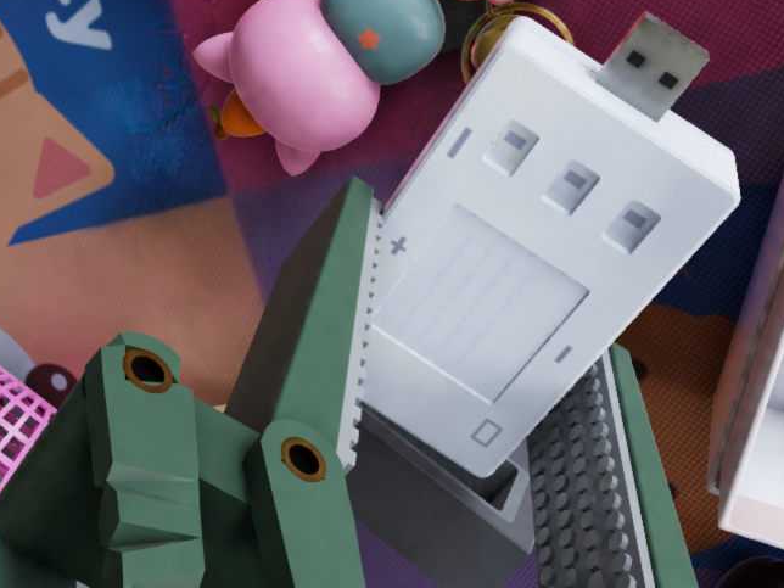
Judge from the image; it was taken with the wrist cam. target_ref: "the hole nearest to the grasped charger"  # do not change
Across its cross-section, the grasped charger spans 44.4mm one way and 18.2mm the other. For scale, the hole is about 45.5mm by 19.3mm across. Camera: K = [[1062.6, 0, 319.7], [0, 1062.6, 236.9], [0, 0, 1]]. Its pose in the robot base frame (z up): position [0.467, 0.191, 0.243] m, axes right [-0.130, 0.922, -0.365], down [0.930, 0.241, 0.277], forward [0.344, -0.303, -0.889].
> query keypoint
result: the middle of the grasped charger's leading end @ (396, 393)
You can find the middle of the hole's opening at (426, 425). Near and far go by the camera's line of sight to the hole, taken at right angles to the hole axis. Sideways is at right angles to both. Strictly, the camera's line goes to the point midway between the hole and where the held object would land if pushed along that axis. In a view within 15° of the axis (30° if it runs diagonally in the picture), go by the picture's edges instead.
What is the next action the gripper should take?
Swing the grasped charger's back end 5 degrees further from the camera, pivoting on its leading end. Turn it 9 degrees clockwise, as seen from its back end. Shift the grasped charger 8.8 mm to the right and 23.7 mm further from the camera. Then guide it straight in.
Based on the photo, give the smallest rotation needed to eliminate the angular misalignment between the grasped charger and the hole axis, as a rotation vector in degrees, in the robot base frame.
[-2, -4, 1]
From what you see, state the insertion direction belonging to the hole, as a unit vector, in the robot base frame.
[0.92, -0.40, 0.00]
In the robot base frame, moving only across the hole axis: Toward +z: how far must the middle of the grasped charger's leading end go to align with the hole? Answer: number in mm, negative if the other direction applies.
-23.4
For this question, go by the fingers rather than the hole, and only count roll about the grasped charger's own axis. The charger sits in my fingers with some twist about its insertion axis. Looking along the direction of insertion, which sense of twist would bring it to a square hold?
Counterclockwise
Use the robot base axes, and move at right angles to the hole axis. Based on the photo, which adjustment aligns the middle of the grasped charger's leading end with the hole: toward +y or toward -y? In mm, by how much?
+y, 8.7 mm
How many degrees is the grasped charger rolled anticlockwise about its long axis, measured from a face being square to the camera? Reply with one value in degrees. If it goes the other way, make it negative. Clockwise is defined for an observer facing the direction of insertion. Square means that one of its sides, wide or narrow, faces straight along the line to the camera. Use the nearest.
10
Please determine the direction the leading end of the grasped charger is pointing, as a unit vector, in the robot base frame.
[0.91, -0.42, -0.08]
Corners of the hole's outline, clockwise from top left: (358, 346), (519, 469), (501, 512), (328, 379)
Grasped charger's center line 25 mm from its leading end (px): (465, 305)
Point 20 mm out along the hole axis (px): (476, 361)
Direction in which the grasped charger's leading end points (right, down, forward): [-0.47, 0.72, 0.51]
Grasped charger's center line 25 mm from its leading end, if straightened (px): (466, 299)
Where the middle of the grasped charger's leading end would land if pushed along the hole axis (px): (356, 446)
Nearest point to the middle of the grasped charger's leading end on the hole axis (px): (465, 375)
